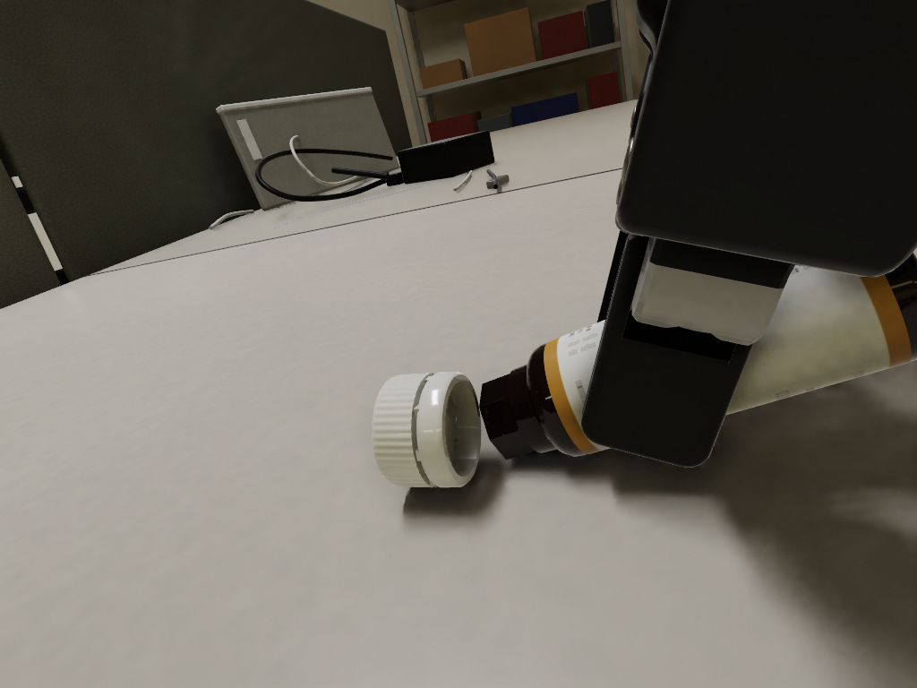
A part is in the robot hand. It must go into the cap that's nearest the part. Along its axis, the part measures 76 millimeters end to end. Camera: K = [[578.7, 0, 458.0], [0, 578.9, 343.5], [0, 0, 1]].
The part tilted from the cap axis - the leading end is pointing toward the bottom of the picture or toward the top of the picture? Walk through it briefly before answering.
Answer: Leading end at (500, 420)
50 mm back along its center line: (741, 339)
If it were straight, that would be at (758, 412)
The difference has a component of 71.9 px toward the top of the picture
At about 5.5 px/mm, that's 71.9 / 5.5 = 13.1 mm
Its back end leans asin(13.1 / 50) = 15° that way, so its leading end points toward the bottom of the picture
Final answer: Down

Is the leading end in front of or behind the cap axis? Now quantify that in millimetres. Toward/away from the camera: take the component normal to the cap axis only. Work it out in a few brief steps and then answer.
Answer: Leading end at (500, 420), cap at (463, 428)
Gap along the axis ≈ 3.6 mm
Pushed straight in, it lands at (484, 420)
Its miss has a component of 21.5 px away from the viewer
Scale that way ≈ 1.65 px/mm
Offset = 21.5 / 1.65 = 13.0 mm
Final answer: Behind, 13.0 mm

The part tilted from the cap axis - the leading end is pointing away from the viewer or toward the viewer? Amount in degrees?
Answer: Away, 7°

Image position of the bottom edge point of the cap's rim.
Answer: (464, 477)

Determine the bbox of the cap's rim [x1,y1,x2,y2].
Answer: [444, 381, 479, 476]

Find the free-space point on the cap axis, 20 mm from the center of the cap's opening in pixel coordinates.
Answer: (564, 425)

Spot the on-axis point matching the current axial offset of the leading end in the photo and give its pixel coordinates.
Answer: (480, 428)
